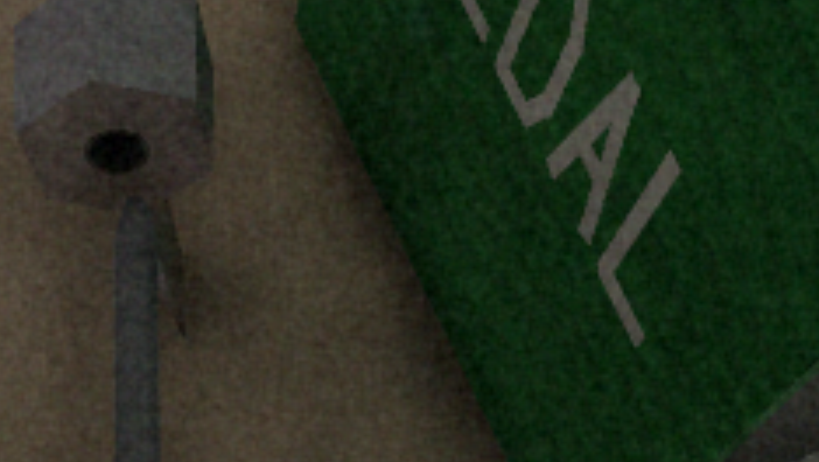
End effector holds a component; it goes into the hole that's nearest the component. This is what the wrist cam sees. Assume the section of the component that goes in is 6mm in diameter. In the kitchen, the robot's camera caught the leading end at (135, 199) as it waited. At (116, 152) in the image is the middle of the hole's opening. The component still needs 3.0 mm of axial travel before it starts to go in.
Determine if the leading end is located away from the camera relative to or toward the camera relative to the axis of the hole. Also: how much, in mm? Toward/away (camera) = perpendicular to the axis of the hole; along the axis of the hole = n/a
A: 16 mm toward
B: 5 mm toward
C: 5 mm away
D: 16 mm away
C
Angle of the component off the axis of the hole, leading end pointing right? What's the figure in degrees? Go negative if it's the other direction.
0.3
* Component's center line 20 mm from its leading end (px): (136, 338)
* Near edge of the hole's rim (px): (116, 133)
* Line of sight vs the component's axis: 54.5 degrees
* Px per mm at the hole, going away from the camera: 5.2
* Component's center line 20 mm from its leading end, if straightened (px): (136, 338)
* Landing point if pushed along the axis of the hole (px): (135, 178)
